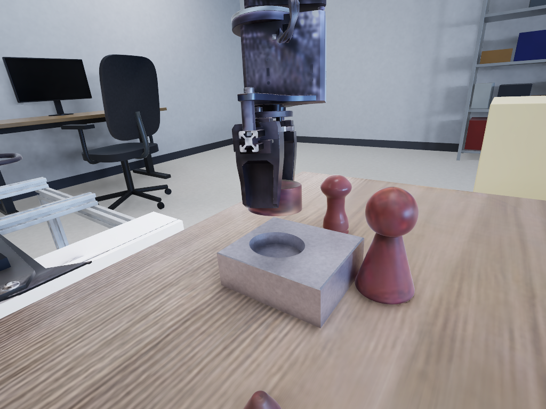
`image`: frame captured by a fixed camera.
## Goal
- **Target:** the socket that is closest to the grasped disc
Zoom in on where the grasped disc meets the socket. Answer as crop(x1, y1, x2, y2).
crop(210, 180, 330, 300)
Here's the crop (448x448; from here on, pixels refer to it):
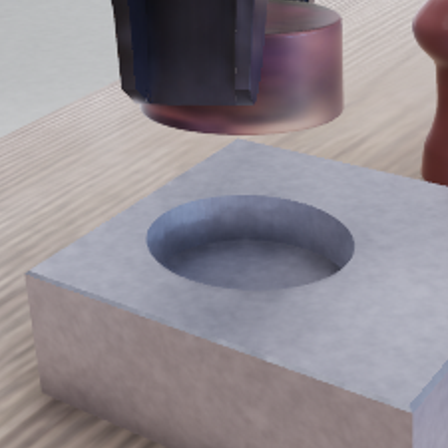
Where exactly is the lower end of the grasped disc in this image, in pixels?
(240, 108)
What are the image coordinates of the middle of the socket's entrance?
(248, 238)
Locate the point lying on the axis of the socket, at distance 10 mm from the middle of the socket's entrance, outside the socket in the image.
(245, 193)
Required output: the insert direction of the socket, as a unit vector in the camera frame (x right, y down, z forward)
[0.06, 0.93, 0.36]
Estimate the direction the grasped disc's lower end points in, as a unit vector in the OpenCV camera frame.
[0.03, 0.96, 0.27]
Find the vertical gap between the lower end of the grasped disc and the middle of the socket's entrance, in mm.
27.7 mm
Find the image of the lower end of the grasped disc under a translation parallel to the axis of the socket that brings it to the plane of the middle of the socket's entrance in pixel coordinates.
(248, 238)
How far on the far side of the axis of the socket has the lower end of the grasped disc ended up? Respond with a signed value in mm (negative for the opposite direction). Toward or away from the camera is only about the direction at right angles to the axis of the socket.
0.2
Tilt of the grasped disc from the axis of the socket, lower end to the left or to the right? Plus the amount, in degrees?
Left, 2°
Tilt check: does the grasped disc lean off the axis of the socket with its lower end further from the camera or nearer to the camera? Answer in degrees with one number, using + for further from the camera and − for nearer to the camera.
-6
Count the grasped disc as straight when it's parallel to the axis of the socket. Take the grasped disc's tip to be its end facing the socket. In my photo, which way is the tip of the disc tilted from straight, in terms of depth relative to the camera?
Toward the camera
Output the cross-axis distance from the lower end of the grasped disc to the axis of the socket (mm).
0.2 mm
